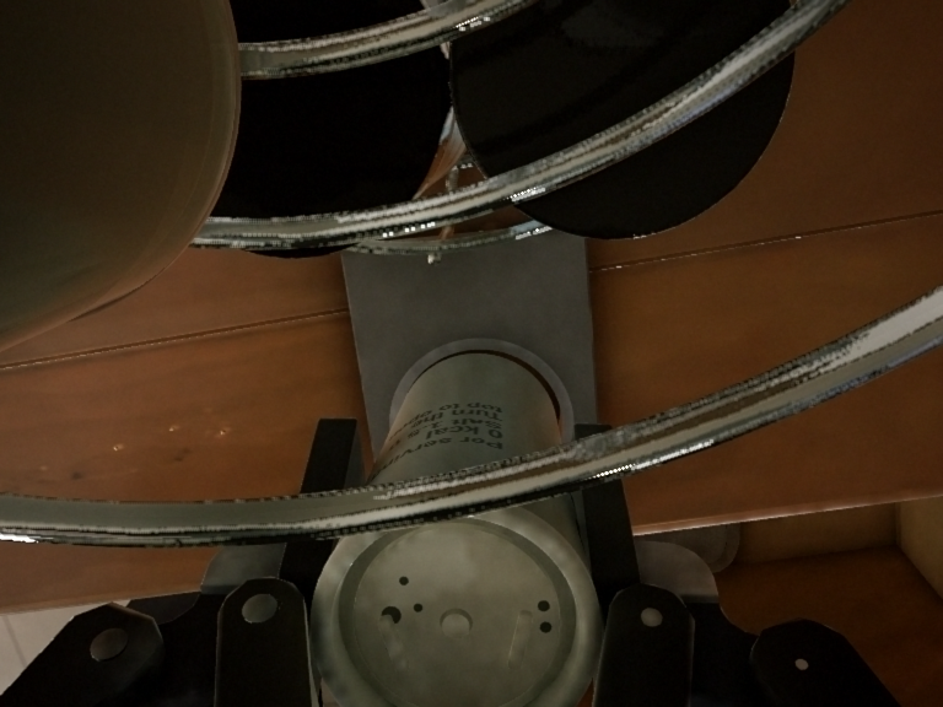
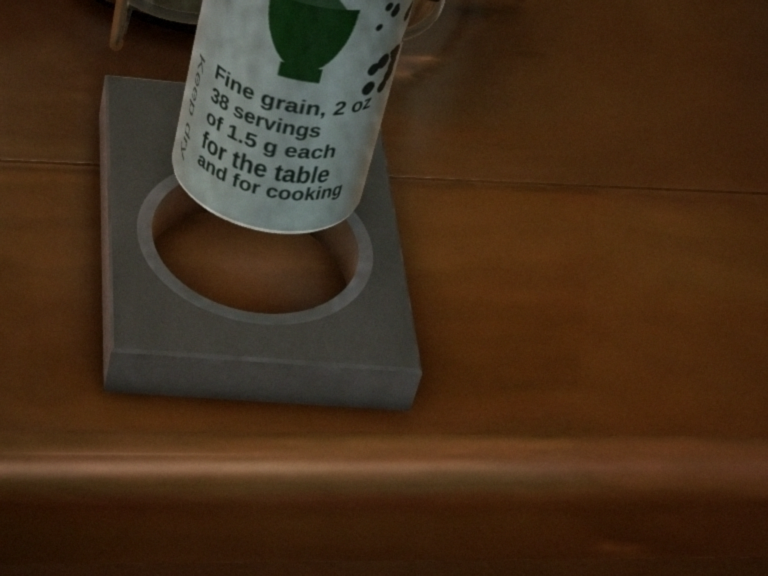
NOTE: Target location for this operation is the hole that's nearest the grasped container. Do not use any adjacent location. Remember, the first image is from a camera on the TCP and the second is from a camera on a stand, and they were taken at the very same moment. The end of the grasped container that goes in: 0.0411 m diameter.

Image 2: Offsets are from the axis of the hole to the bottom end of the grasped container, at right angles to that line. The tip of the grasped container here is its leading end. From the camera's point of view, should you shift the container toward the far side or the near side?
The near side
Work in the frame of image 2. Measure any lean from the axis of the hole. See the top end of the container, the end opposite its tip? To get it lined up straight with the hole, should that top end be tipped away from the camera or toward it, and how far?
Toward the camera, 6 degrees.
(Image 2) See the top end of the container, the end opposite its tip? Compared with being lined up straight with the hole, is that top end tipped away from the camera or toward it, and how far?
Away from the camera, 6 degrees.
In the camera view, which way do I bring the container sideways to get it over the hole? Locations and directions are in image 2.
To the right
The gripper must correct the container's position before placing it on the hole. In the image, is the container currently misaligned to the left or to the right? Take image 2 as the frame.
To the left
